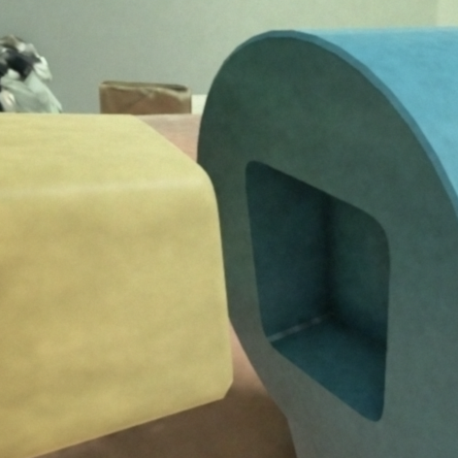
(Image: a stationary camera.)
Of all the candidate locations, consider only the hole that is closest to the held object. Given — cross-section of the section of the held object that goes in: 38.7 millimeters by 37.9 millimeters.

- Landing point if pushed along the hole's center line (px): (271, 233)
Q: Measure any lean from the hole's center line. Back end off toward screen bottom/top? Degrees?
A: Toward screen top, 8°
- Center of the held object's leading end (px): (191, 255)
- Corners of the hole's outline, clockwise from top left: (240, 152), (391, 222), (383, 432), (263, 341)
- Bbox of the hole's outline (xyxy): [240, 152, 391, 432]
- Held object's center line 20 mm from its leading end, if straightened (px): (61, 290)
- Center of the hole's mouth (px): (313, 294)
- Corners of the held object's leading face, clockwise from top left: (142, 114), (220, 172), (240, 399), (172, 308)
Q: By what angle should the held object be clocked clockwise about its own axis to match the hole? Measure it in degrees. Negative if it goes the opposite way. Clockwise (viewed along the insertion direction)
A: 1
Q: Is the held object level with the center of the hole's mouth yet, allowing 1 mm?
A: No
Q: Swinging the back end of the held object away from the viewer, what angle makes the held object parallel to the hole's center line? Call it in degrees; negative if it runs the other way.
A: -6
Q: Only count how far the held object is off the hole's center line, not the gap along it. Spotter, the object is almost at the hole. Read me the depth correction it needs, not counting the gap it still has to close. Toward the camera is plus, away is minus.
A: +6.7 mm
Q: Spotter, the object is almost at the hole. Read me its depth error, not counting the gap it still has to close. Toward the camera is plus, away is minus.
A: -6.7 mm
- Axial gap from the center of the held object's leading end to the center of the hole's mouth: 15.6 mm
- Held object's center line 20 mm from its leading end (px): (52, 274)
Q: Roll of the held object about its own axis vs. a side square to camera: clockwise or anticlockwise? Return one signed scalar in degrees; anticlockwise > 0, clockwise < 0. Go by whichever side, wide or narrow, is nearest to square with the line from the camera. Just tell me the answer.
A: -23
